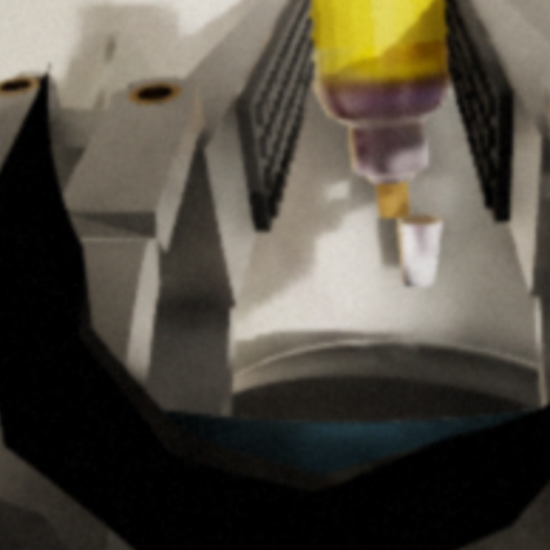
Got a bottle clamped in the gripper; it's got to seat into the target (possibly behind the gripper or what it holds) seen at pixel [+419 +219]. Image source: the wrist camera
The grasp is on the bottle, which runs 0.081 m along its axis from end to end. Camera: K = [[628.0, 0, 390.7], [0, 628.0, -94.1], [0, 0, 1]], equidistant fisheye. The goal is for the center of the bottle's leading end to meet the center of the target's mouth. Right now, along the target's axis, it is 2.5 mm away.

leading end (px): (394, 213)
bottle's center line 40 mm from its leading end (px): (380, 45)
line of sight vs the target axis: 76.0°
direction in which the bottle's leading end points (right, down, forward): [0.08, 0.98, -0.18]
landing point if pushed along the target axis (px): (394, 223)
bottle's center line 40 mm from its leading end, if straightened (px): (396, 44)
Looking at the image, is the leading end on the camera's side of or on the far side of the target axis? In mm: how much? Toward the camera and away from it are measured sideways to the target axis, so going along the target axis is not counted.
Hard to tell from this view: somewhere between 11 mm to the camera's side and 2 mm to the far side. I'd look again from closer, or from another side.
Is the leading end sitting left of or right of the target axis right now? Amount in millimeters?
left, 6 mm
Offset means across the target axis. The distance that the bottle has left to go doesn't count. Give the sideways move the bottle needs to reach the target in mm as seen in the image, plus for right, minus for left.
+6 mm
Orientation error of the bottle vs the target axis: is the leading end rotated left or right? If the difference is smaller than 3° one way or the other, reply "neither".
right
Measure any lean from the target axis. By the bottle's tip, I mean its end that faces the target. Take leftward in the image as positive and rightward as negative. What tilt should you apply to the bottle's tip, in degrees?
5.1°
